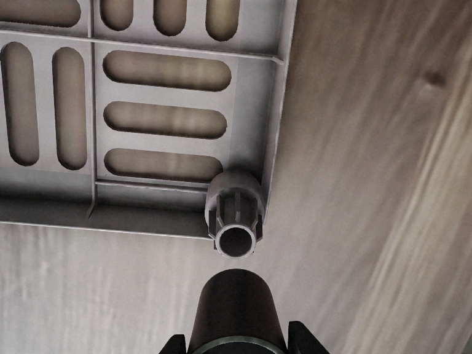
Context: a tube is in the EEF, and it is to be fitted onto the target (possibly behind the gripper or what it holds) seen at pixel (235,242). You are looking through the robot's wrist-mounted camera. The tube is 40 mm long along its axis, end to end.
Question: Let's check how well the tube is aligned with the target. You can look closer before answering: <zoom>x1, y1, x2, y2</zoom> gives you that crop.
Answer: <zoom>130, 160, 320, 350</zoom>
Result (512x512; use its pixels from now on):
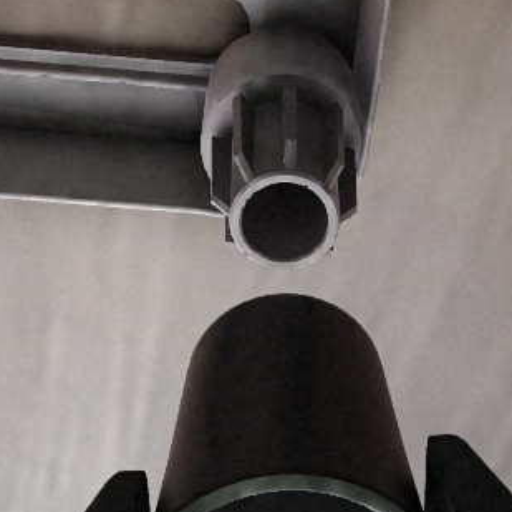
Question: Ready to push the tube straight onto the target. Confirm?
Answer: No. Swing the tube's back end 8° further from the camera, pivoting on its leading end. Shift the tube 1.01 cm nearer to the camera. Then guide it straight on.
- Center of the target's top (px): (283, 221)
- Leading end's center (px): (285, 378)
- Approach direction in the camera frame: [-0.02, -0.35, 0.93]
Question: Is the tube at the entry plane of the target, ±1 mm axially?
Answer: No
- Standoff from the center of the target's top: 1.86 cm
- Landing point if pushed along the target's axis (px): (282, 289)
